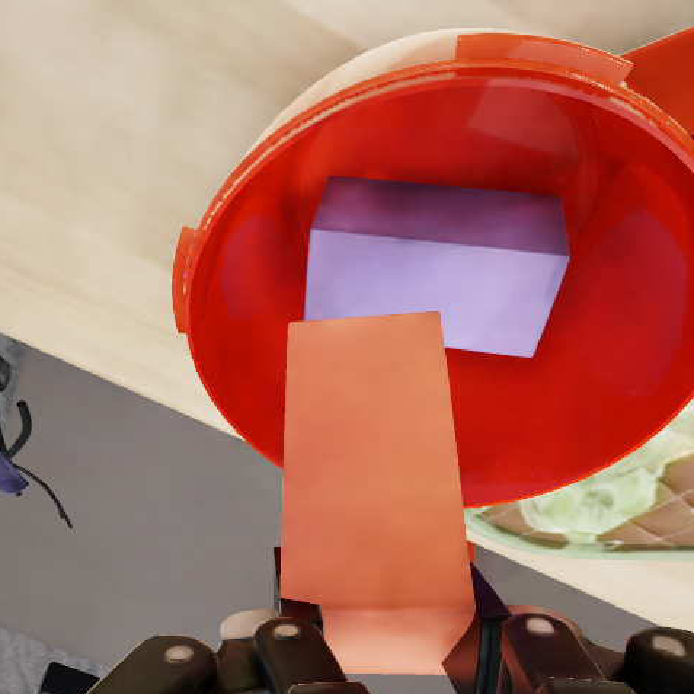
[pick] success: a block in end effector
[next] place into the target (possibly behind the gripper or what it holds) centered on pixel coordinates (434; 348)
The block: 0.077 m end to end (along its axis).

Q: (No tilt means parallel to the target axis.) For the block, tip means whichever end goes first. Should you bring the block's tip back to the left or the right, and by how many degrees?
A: The right, 6°
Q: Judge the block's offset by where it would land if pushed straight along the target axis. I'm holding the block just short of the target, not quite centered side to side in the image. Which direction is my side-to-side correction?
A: Rightward.
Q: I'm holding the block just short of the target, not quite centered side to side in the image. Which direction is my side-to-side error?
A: Leftward.
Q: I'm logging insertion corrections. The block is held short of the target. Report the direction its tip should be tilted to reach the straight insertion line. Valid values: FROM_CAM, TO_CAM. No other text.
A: FROM_CAM
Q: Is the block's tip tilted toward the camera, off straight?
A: Yes.
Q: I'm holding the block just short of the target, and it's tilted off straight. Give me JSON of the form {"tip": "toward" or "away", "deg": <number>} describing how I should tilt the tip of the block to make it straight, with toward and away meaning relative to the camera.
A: {"tip": "away", "deg": 8}
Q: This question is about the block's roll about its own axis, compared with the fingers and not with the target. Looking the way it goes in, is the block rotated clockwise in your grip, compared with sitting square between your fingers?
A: No
